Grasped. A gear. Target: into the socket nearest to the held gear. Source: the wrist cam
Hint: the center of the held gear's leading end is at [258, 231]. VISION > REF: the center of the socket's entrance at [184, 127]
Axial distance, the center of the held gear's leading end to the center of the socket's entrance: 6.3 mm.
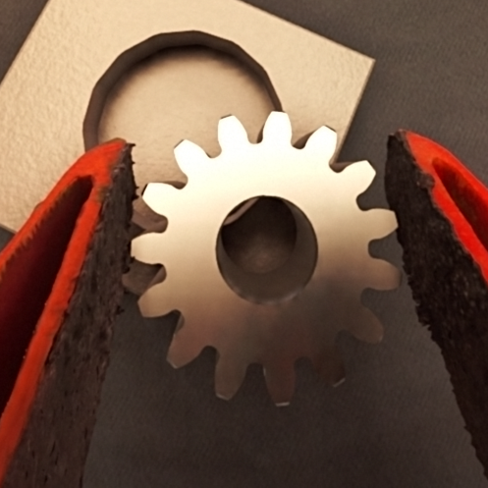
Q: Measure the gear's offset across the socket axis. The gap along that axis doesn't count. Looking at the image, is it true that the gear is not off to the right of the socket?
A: No

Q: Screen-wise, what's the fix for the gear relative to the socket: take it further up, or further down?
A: Take it further up on the screen.

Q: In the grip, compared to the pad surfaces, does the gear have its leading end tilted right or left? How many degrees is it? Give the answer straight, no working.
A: 0°

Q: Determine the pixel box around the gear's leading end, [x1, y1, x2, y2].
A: [152, 122, 364, 349]

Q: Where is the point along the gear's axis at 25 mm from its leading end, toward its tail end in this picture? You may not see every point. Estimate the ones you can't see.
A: [266, 248]

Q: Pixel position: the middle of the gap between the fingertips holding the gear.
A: [261, 183]

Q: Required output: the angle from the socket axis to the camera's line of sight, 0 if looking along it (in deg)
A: 6°

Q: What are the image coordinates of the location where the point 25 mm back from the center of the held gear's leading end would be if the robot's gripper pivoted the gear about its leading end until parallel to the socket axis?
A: [267, 249]

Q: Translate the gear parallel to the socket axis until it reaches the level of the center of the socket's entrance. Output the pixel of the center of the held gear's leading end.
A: [257, 227]
